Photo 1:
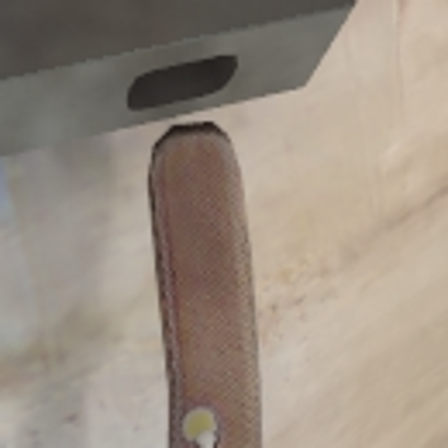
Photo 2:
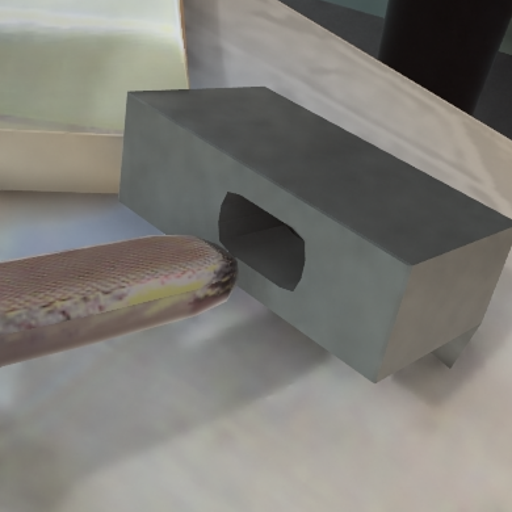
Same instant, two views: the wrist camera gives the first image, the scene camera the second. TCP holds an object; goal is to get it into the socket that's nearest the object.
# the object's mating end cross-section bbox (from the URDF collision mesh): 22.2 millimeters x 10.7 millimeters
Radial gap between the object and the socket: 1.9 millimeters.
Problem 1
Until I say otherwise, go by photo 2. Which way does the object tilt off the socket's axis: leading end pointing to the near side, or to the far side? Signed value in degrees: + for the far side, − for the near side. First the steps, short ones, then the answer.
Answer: Leading end at [224, 264]
30 mm back along its center line: [71, 294]
If it were straight, that would be at [88, 302]
The difference has a component of 18.1 px to the far side
At about 2.9 px/mm, that's 18.1 / 2.9 = 6.2 mm
Its back end leans asin(6.2 / 30) = 12° that way, so its leading end points to the near side
Answer: -12
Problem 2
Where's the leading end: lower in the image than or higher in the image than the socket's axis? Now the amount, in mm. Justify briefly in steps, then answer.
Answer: Leading end at [224, 264], socket at [259, 241]
Gap along the axis ≈ 9.1 mm
Pushed straight in, it lands at [258, 254]
Its miss has a component of 12.6 px toward the bottom of the picture
Scale that way ≈ 4.72 px/mm
Offset = 12.6 / 4.72 = 2.7 mm
Answer: lower, 2.7 mm
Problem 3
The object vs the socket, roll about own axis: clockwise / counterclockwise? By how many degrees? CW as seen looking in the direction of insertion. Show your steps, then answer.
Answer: Across its leading end, its midline runs from [224, 280] to [225, 246]
Matched to the socket, that would run from [223, 279] to [226, 248]
So it's rolled about 9° counterclockwise
Answer: counterclockwise, 9°
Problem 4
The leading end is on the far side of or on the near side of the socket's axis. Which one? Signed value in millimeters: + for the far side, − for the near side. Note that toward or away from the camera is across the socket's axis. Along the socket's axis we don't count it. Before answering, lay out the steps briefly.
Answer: Photo 2: leading end at [224, 264], socket at [259, 241]
Photo 1: leading end at [191, 129], socket at [181, 83]
Let g be the gap along the axis, d the offset away from photo 2's camera, and s the offset downward in photo 2
s ≈ 2.7 mm
In photo 2 it looks 8.1 mm out along the axis: 0.75 g + 0.66 d - 0.01 s = 8.1
In photo 1 it looks -0.9 mm across the axis (right is positive): -0.95 d + 0.3 s = -0.9
Solving: g = 9.3 mm, d = 1.8 mm
Answer: 1.8
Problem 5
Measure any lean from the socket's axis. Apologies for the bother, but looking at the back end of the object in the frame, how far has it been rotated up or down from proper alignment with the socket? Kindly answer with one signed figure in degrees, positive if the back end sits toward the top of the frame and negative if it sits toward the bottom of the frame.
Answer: +4°
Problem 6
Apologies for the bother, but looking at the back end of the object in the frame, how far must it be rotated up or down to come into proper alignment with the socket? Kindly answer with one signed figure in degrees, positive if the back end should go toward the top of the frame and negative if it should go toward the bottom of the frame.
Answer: -4°
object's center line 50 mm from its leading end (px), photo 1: [205, 346]
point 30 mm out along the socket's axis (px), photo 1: [219, 209]
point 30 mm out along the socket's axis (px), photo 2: [136, 273]
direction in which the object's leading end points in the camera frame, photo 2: [0.73, -0.22, 0.64]
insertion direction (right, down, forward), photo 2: [0.57, -0.26, 0.78]
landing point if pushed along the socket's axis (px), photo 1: [179, 92]
